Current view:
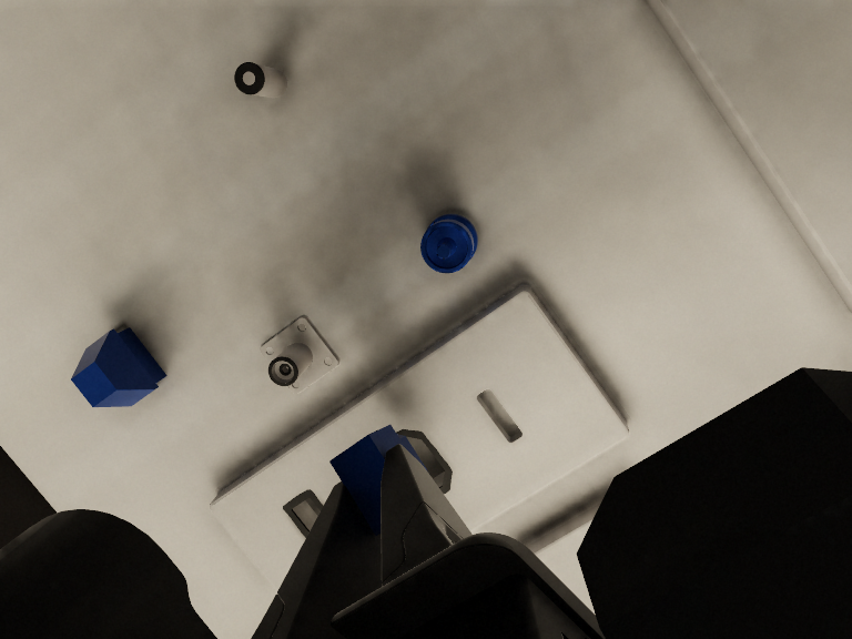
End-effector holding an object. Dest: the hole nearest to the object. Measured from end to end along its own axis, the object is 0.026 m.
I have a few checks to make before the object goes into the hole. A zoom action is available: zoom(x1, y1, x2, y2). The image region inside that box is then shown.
zoom(280, 340, 510, 570)
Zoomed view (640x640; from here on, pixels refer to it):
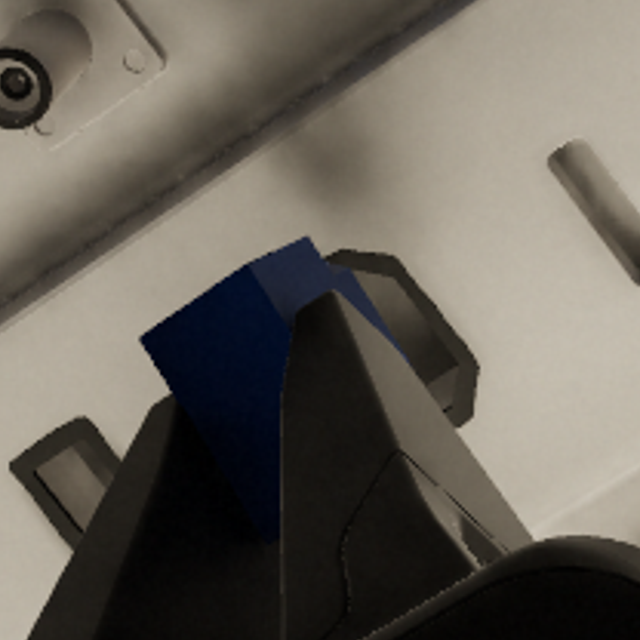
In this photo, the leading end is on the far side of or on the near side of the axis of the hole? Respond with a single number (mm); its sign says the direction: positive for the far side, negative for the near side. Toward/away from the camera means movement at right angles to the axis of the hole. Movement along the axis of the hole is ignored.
-5
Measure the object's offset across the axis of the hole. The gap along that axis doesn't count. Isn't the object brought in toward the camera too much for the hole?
Yes
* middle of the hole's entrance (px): (387, 345)
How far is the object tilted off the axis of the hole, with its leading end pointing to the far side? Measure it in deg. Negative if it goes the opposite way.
9
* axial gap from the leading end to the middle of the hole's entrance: 12 mm
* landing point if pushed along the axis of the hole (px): (368, 295)
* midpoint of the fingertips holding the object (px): (274, 386)
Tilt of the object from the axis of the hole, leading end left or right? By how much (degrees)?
right, 13 degrees
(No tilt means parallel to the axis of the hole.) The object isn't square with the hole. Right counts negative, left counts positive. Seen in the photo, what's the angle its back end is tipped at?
13°
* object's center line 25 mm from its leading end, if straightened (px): (307, 465)
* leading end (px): (351, 344)
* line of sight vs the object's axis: 22 degrees
